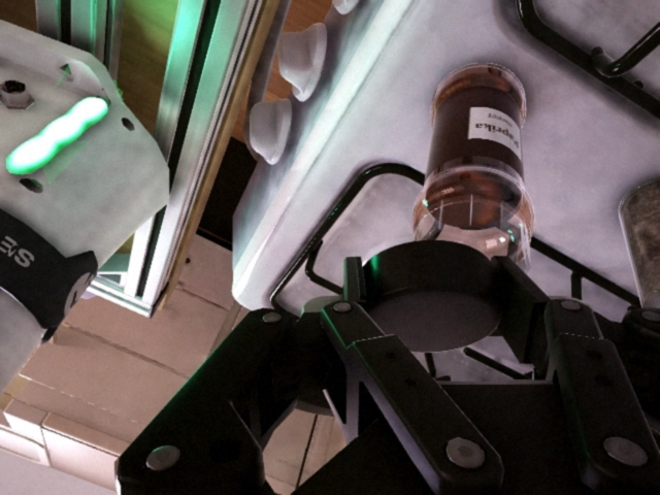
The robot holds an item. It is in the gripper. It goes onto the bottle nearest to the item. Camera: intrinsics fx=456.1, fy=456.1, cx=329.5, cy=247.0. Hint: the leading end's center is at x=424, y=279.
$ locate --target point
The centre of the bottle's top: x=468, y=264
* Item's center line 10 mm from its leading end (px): x=426, y=303
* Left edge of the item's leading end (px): x=358, y=283
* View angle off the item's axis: 58°
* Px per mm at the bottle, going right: 2.7
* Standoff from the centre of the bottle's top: 10.6 mm
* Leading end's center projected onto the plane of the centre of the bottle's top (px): x=427, y=258
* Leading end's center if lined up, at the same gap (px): x=467, y=286
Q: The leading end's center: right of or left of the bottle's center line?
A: Left
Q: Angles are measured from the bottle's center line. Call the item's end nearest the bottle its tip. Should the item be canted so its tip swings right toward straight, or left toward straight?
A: Right
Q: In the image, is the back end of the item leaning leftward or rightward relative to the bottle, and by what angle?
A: Rightward, 10°
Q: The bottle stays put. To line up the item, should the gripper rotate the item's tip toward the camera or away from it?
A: Rotate the tip 6° away from the camera.
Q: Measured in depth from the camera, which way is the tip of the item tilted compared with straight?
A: Toward the camera
